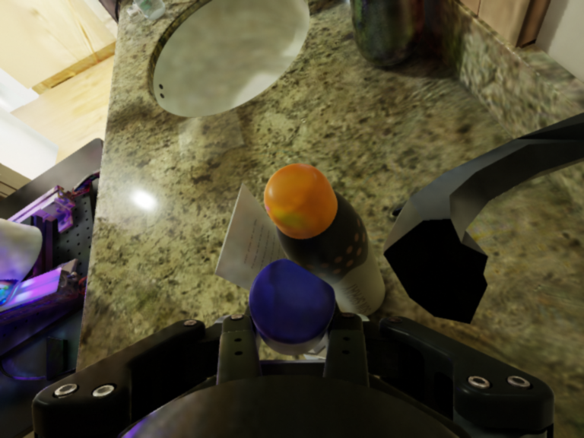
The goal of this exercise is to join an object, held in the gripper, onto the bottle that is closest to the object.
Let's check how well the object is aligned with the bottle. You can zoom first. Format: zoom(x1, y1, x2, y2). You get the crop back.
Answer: zoom(190, 240, 360, 410)
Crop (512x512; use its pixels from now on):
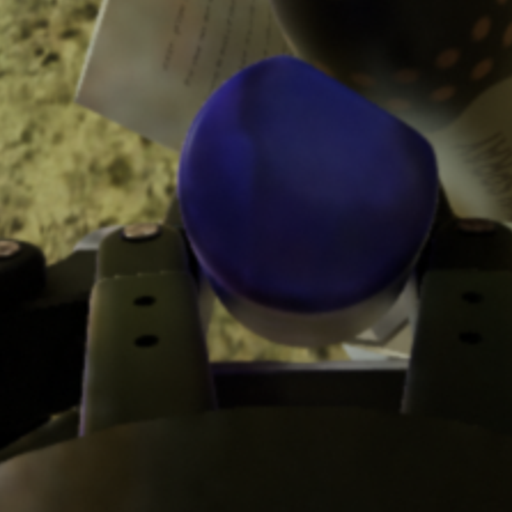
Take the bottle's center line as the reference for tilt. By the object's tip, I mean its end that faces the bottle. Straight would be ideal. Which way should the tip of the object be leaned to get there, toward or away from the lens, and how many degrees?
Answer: Toward the lens, 16°
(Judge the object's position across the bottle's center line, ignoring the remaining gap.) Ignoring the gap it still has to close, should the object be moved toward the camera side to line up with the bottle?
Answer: Yes
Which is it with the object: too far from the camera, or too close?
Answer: Too far from the camera, 2 mm.
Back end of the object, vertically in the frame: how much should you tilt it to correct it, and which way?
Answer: 9°, down
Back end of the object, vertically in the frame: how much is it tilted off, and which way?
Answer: 9°, up
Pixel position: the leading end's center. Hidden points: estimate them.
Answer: (308, 231)
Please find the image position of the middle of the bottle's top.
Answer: (365, 282)
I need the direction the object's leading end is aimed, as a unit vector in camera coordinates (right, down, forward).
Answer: [0.00, 0.48, 0.88]
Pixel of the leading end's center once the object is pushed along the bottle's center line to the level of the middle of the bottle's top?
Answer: (363, 263)
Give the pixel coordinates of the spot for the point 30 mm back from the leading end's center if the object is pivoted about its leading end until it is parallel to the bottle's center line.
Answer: (239, 191)
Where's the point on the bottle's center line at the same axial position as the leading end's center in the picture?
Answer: (309, 254)
